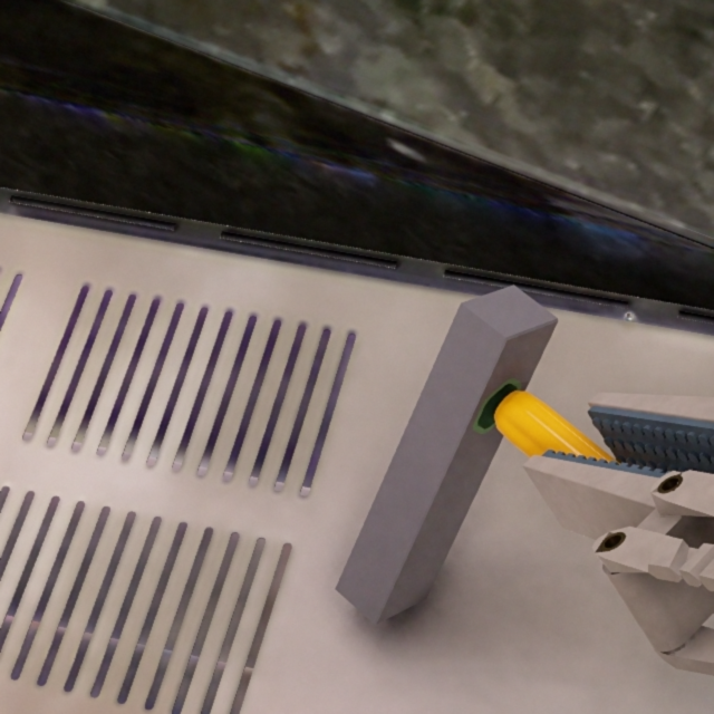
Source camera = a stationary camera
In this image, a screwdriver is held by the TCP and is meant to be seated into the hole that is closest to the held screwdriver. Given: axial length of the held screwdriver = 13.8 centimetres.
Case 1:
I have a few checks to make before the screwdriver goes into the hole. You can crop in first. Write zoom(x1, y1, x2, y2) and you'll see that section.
zoom(440, 320, 590, 470)
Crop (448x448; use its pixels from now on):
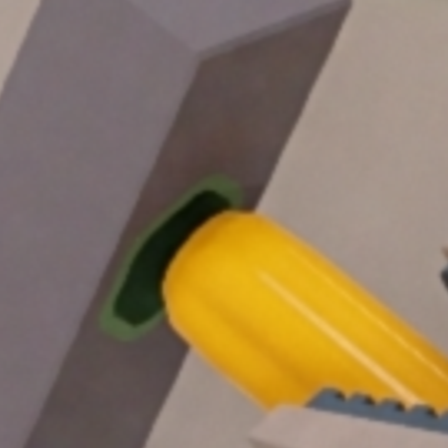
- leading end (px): (194, 251)
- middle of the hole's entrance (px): (172, 258)
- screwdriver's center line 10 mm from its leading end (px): (282, 323)
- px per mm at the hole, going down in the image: 11.8
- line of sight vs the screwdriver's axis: 71°
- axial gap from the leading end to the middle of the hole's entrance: 2.5 mm
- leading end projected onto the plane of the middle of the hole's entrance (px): (173, 233)
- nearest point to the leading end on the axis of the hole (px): (193, 275)
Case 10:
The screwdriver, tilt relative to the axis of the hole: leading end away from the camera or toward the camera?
toward
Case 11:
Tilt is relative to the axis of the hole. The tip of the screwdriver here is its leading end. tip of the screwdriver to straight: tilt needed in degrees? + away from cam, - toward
+2°
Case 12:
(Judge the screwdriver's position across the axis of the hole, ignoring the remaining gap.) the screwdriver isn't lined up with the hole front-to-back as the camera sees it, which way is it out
forward, toward the camera
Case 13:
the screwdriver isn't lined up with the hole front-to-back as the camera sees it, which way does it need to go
back, away from the camera
